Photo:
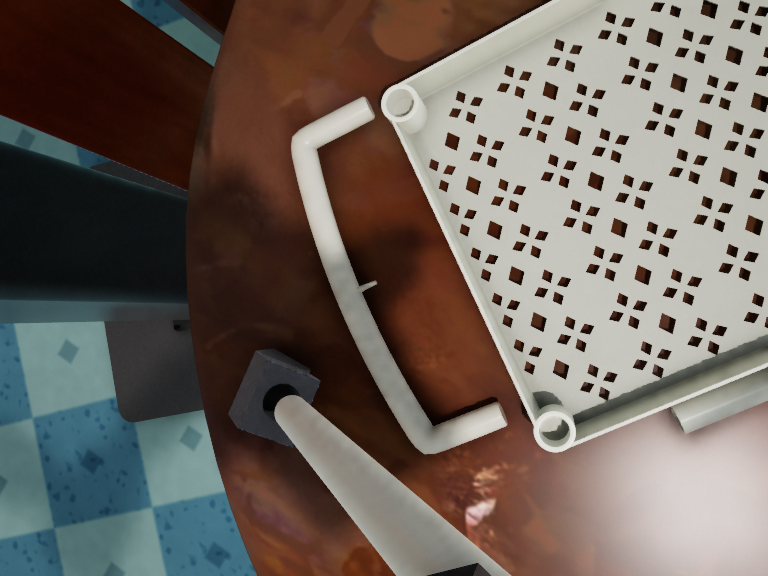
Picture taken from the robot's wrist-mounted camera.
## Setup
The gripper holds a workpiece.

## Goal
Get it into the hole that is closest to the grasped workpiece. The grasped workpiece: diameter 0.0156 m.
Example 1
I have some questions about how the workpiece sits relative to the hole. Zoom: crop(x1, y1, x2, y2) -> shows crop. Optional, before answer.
crop(230, 360, 330, 460)
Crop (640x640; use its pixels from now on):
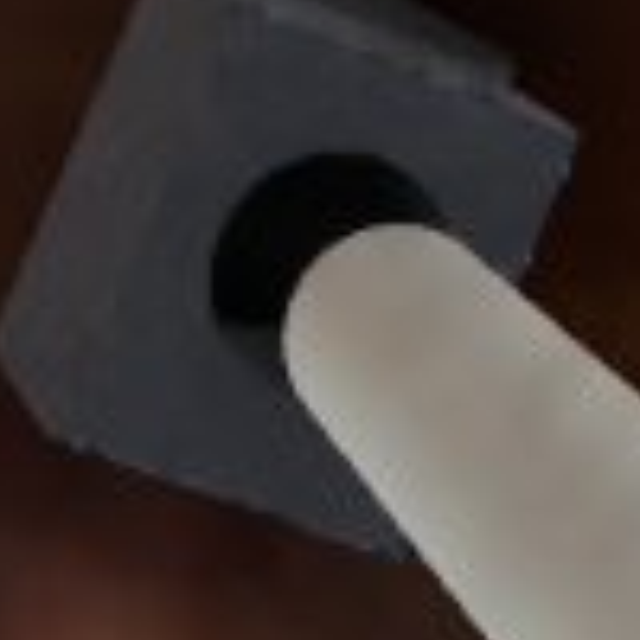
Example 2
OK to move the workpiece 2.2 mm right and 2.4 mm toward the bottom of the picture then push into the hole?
No. Swing the workpiece's back end 4° right and 4° toward the bottom of the picture, pivoting on its leading end. Then make that move, and slide it straight in.
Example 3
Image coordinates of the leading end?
(393, 333)
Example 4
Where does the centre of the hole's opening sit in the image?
(332, 274)
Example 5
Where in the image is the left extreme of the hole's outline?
(208, 284)
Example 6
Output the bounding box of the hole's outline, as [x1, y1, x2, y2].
[209, 151, 453, 396]
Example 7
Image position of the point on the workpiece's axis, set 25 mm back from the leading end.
(454, 396)
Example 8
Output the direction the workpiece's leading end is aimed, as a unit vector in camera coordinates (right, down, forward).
[-0.28, 0.00, 0.96]
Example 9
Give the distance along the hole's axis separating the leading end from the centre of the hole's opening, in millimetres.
30.3
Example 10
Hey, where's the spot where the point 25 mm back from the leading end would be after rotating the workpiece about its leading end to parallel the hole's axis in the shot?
(481, 418)
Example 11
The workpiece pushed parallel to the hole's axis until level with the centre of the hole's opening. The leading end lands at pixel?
(303, 246)
